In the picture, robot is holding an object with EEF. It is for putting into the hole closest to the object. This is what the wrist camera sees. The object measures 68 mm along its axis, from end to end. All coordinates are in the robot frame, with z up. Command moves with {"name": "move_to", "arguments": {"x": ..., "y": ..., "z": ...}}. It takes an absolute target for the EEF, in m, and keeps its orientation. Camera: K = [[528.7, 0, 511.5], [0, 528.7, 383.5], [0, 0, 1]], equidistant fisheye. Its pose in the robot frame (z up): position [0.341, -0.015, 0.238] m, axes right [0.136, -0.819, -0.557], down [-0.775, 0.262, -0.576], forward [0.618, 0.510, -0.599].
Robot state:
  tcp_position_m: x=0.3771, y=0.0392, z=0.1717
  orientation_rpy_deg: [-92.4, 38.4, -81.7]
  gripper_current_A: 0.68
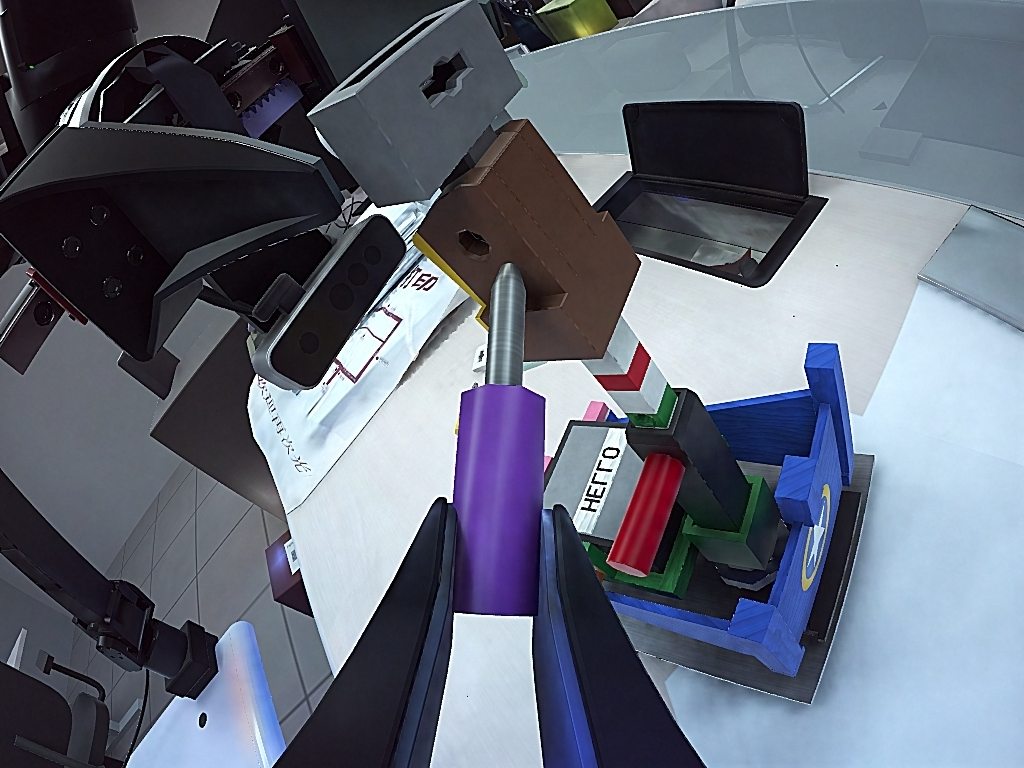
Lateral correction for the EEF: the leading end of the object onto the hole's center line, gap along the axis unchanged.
{"name": "move_to", "arguments": {"x": 0.3797, "y": 0.0464, "z": 0.1779}}

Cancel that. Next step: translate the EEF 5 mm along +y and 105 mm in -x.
{"name": "move_to", "arguments": {"x": 0.2721, "y": 0.0442, "z": 0.1717}}
